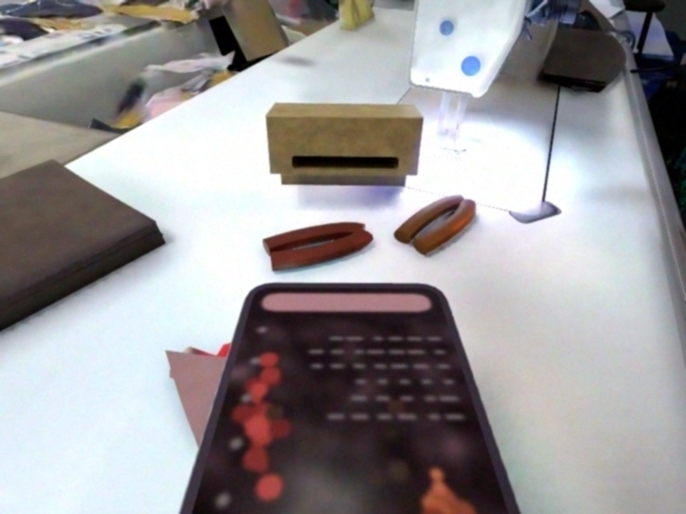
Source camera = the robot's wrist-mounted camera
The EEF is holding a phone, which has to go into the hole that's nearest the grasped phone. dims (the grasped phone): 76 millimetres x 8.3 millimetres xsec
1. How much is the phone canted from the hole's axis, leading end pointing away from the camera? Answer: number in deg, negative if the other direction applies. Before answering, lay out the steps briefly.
If it were straight, the phone would be seen about 34° from end-on
It's seen about 37° from end-on
Its rear end leans 37 - 34 = 3° farther from the camera, so its leading end points closer to the camera
=> -3

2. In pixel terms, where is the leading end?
[346, 289]

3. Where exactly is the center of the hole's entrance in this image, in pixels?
[345, 163]

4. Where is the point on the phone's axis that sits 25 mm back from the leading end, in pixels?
[346, 332]

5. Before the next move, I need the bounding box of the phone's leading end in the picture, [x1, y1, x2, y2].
[262, 280, 428, 297]

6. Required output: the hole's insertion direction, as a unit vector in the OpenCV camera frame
[0.00, -0.50, 0.87]

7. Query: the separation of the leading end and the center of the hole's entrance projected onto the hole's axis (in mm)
163.7

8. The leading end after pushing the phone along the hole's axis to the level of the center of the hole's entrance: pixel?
[345, 162]
